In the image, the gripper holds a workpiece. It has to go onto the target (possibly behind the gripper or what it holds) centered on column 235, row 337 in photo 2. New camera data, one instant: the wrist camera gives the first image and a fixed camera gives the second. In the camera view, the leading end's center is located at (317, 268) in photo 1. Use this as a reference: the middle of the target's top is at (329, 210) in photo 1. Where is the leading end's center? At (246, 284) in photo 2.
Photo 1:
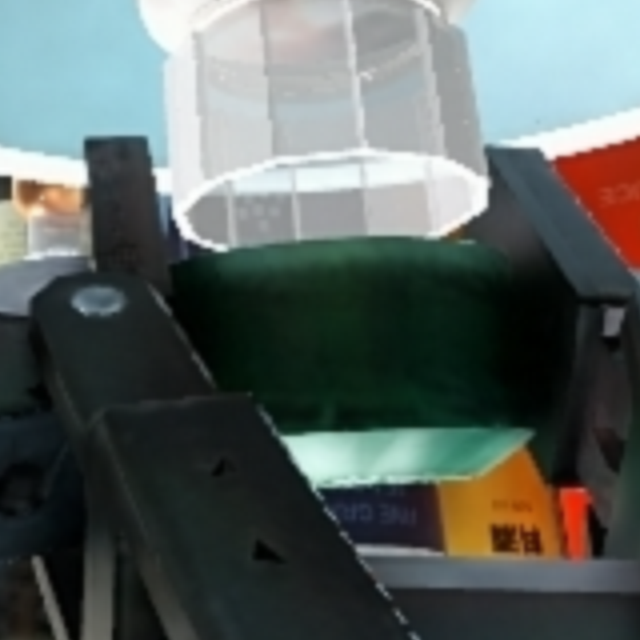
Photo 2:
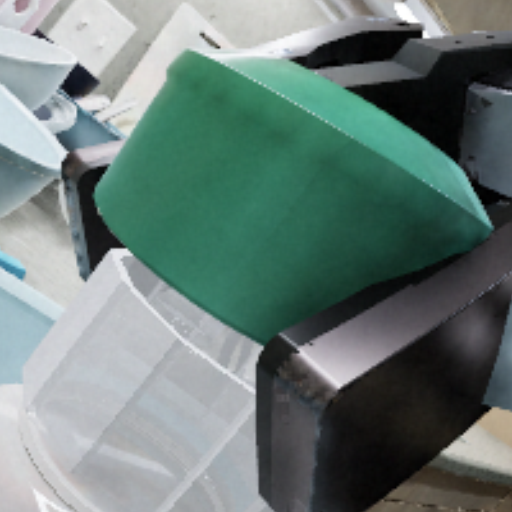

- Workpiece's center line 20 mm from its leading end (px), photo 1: (338, 455)
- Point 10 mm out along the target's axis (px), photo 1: (338, 298)
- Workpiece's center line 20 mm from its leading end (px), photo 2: (341, 136)
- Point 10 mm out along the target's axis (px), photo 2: (286, 268)
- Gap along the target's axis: 5.9 mm
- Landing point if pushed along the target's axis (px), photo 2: (215, 324)
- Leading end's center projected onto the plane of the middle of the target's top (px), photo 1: (312, 218)
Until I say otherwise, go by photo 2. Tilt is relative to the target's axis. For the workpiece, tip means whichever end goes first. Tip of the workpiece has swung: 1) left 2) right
2
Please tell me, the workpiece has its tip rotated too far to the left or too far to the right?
Too far to the right.
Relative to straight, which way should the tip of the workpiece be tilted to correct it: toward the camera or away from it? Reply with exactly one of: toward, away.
toward
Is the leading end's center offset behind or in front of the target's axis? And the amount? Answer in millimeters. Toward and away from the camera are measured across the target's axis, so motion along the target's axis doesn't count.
In front, 0.8 mm
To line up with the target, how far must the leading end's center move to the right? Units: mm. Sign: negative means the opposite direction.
2.6
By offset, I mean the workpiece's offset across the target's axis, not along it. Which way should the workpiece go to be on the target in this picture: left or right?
right
